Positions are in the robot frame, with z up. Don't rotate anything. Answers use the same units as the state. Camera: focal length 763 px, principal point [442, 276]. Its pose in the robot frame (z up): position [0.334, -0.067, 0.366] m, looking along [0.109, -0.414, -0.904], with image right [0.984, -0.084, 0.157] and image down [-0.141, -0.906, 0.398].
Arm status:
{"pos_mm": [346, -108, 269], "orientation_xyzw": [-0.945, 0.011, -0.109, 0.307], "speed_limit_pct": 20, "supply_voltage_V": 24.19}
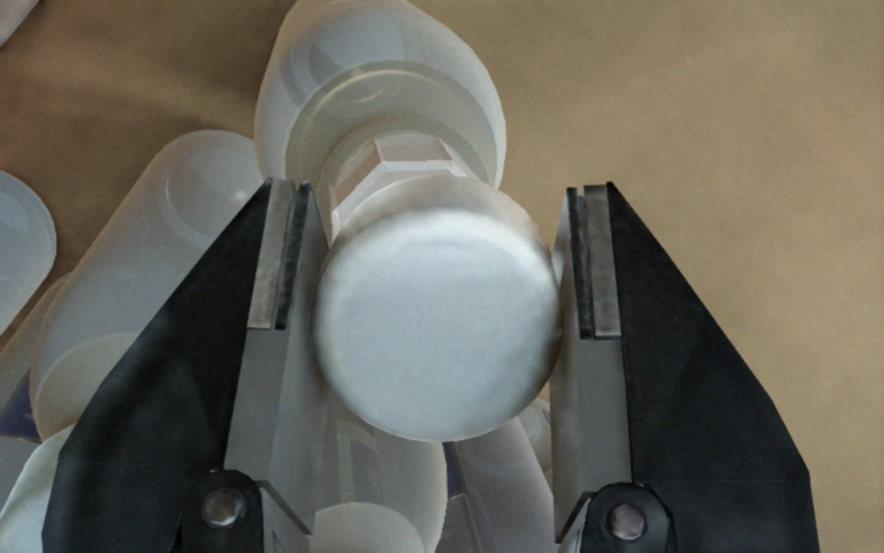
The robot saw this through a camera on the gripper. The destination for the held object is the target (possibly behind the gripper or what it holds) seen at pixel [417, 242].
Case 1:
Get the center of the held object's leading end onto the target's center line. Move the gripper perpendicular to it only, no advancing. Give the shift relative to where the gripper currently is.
[-2, 3, 0]
